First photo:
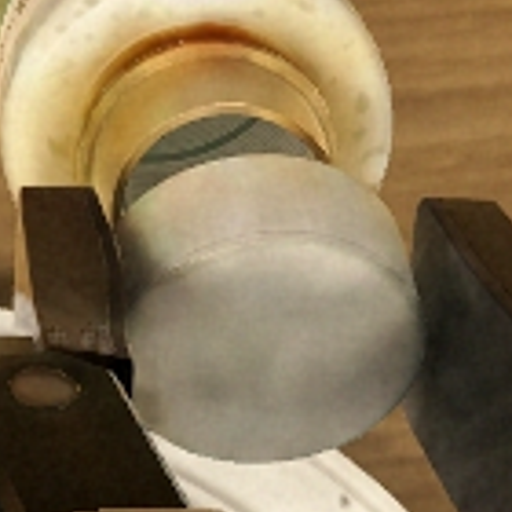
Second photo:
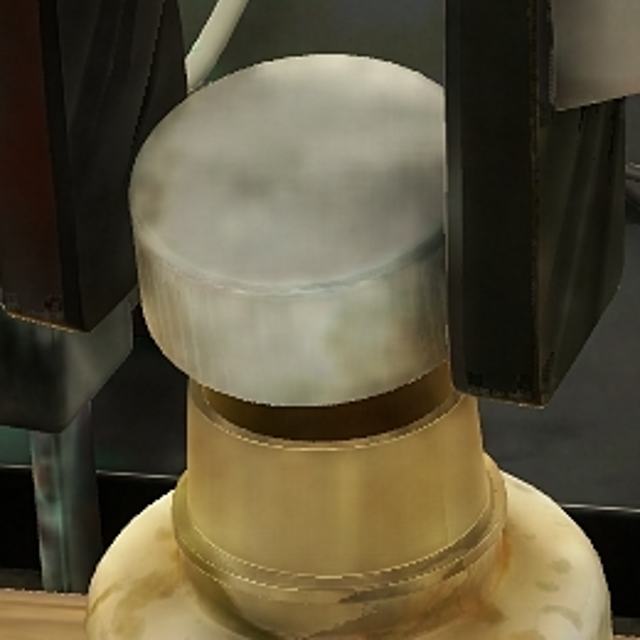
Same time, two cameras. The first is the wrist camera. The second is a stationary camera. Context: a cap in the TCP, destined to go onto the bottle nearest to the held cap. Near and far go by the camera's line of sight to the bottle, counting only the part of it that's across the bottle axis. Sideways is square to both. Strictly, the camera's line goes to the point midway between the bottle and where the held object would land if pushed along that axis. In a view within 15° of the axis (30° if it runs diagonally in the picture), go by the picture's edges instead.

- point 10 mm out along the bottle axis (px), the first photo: (243, 257)
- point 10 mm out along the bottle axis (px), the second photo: (321, 260)
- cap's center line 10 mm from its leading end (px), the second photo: (305, 183)
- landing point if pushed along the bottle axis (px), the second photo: (329, 384)
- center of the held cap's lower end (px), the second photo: (322, 280)
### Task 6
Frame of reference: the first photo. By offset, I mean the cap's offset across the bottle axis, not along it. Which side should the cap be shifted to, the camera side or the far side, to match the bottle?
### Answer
The camera side, 2 mm.
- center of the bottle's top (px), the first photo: (226, 212)
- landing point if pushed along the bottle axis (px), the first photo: (232, 228)
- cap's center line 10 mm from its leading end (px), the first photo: (268, 348)
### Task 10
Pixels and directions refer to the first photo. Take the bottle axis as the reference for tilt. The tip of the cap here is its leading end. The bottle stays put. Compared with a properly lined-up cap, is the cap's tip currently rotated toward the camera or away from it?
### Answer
The tip is rotated 14.6° toward the camera.
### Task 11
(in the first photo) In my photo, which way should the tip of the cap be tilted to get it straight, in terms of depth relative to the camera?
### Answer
Away from the camera
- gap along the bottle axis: 9 mm
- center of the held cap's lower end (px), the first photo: (248, 271)
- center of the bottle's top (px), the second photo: (329, 372)
